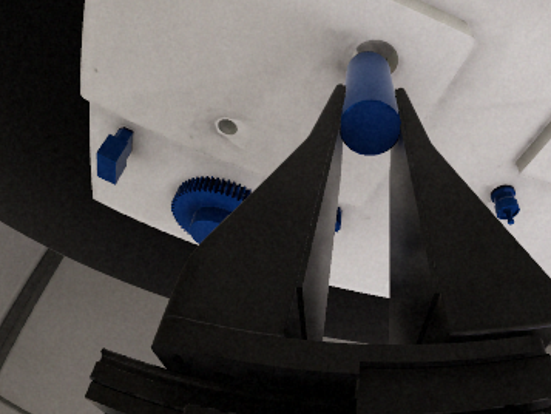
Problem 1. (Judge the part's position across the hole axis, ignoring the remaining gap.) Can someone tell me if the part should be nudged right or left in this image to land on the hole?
It should be nudged right.

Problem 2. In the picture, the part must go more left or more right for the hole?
More right

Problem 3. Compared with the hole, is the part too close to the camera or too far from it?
Too far

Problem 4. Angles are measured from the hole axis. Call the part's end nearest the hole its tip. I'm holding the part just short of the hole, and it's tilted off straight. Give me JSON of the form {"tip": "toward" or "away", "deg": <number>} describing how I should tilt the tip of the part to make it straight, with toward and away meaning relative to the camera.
{"tip": "toward", "deg": 15}

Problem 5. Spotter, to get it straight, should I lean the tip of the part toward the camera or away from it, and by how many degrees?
Toward the camera, 15°

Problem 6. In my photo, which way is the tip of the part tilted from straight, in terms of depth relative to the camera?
Away from the camera
